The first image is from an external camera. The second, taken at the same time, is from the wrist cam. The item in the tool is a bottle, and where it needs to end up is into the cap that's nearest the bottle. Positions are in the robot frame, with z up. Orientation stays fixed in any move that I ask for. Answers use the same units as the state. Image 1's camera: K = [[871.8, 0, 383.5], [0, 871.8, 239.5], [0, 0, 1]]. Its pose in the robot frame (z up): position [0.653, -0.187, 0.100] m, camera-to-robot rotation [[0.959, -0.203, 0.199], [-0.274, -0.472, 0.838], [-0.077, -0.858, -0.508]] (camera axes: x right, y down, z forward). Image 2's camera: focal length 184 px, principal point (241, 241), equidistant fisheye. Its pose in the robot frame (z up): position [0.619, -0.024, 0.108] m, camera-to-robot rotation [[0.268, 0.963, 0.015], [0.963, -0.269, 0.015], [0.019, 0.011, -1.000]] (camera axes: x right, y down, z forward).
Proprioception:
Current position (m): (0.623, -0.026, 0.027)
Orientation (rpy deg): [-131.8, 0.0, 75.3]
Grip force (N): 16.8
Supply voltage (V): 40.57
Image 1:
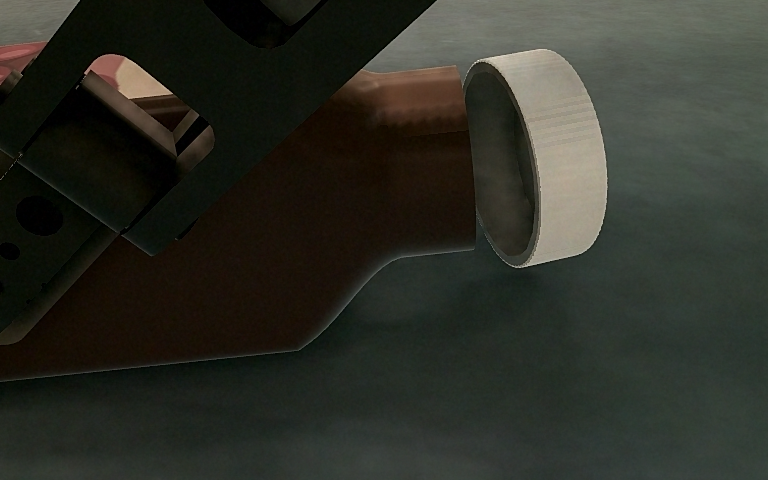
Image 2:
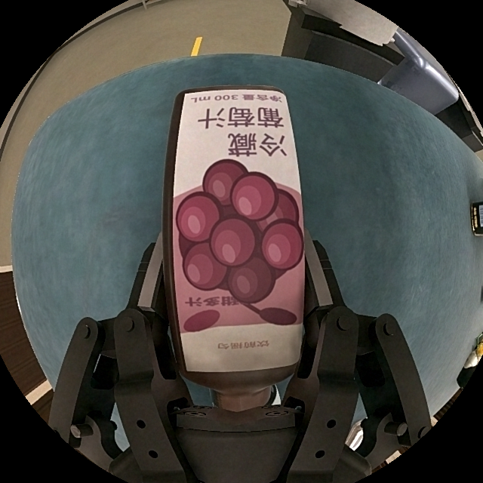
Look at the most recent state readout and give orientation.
[-131.8, 0.0, 75.3]
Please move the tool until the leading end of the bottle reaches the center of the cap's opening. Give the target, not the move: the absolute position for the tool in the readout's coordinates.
(0.630, -0.025, 0.024)
